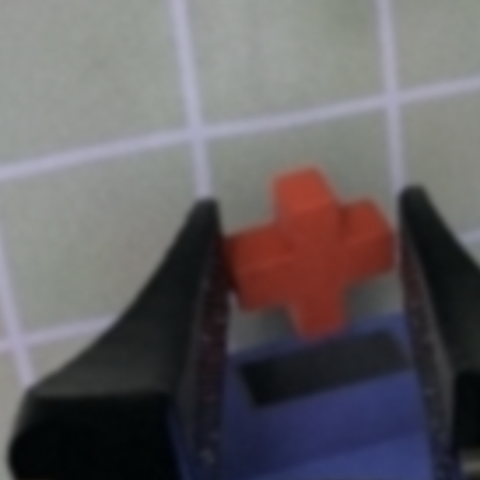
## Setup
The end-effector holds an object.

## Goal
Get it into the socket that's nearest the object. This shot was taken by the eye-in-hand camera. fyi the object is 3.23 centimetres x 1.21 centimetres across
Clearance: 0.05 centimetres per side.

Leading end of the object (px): [315, 318]
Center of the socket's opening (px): [324, 367]
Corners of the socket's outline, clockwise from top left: [237, 364], [386, 328], [411, 368], [256, 408]
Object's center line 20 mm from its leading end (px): [308, 242]
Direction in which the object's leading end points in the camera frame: [0.00, 0.82, 0.58]
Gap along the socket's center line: 7 mm
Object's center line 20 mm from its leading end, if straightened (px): [315, 241]
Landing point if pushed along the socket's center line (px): [314, 344]

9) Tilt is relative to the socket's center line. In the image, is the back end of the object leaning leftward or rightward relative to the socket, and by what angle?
Leftward, 4°

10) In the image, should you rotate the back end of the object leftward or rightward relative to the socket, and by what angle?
Rightward, 4°

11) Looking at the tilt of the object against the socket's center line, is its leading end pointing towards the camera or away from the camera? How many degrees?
1° away

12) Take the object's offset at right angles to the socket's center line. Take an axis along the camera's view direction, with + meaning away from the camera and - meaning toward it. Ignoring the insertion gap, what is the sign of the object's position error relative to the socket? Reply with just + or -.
+

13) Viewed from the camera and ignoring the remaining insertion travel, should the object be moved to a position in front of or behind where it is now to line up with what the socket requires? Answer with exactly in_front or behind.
in_front

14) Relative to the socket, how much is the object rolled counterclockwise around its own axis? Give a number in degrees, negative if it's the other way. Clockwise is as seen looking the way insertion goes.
-1

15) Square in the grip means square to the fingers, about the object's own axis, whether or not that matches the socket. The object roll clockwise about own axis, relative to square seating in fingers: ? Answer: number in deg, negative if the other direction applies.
-17

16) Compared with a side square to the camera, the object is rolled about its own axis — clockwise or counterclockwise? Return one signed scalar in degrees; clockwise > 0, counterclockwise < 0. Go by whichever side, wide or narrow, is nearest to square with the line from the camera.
-16
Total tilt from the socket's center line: 4°
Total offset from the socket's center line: 7 mm
